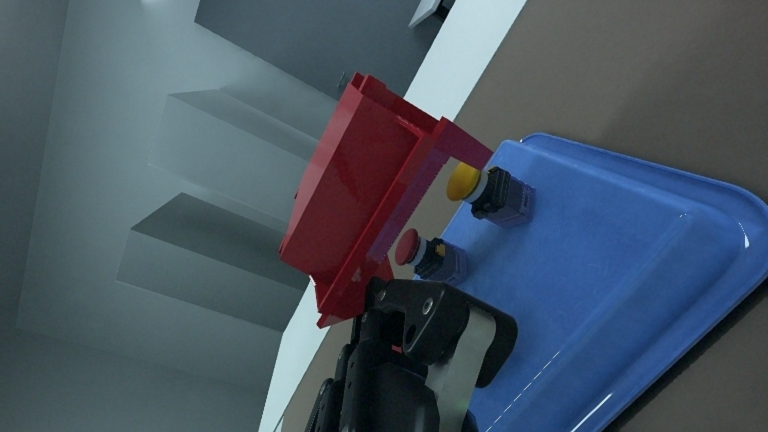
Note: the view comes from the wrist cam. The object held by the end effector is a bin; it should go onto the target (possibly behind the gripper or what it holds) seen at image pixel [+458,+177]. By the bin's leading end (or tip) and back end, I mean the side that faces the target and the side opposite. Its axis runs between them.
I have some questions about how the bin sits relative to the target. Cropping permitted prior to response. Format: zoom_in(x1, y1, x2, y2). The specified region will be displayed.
zoom_in(300, 70, 560, 330)
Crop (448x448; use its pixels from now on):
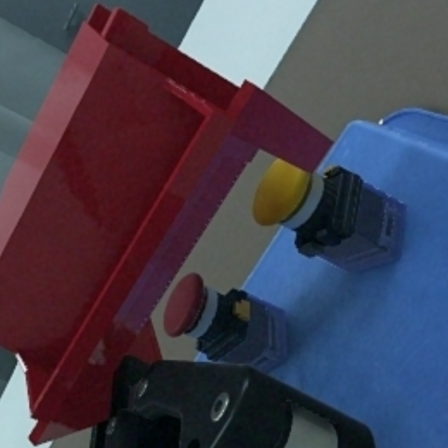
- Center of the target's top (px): (272, 185)
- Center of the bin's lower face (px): (190, 212)
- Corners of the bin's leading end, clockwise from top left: (215, 79), (336, 143), (154, 407), (116, 247)
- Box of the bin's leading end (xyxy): [116, 79, 336, 407]
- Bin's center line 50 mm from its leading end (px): (92, 162)
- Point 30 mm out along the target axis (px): (221, 157)
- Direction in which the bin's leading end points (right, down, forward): [0.86, 0.40, 0.33]
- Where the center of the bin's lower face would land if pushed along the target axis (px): (254, 243)
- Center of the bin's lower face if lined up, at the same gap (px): (211, 152)

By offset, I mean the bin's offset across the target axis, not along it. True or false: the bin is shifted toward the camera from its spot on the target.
True

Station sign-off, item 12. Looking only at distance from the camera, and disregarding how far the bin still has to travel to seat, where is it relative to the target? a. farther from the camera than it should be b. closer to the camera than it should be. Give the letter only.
b

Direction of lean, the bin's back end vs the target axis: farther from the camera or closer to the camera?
Closer

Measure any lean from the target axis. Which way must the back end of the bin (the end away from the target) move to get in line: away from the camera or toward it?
Away from the camera

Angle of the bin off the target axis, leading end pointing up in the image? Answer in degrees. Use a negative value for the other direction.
-1

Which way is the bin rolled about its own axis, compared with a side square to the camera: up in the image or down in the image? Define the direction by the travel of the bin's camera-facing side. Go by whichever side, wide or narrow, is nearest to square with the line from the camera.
Down
